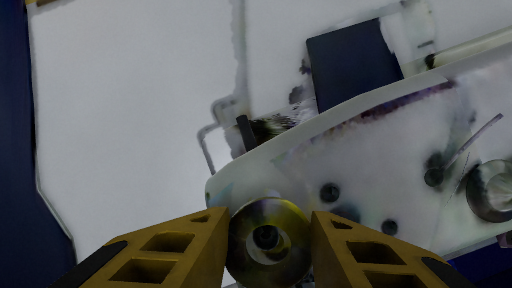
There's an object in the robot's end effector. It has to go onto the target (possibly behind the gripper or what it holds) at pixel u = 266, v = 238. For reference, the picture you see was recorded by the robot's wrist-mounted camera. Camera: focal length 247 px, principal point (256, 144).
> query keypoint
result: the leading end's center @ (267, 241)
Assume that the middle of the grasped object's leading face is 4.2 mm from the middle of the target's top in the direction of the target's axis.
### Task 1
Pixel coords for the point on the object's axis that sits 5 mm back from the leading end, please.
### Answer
(267, 247)

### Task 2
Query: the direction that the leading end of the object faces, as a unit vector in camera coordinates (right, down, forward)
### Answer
[0.07, -0.06, 1.00]

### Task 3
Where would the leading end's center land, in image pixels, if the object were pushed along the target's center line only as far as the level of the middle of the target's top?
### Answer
(266, 237)

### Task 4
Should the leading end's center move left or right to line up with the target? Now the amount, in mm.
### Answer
0 mm

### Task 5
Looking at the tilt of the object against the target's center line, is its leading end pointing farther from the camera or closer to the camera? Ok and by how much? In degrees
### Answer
Closer, 2 deg

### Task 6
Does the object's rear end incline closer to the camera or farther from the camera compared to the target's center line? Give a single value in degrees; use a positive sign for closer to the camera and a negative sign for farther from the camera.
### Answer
-2

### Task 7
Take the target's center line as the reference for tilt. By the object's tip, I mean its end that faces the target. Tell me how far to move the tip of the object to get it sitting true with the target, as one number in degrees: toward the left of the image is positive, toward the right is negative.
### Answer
5°

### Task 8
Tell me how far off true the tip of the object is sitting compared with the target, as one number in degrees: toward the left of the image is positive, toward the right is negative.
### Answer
-5°
